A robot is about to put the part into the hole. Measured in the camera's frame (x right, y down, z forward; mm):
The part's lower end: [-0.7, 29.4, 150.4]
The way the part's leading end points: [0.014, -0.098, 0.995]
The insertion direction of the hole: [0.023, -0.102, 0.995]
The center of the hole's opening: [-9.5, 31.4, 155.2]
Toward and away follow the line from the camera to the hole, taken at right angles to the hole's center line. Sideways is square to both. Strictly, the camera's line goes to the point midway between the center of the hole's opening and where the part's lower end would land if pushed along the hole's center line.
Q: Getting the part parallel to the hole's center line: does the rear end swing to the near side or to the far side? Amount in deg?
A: Far side, 0.3°
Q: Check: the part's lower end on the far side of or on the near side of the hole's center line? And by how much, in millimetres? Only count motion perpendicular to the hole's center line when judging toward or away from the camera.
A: Near side, 4.0 mm
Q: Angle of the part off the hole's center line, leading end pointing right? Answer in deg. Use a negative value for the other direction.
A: -0.5
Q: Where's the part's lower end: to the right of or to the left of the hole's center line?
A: Right
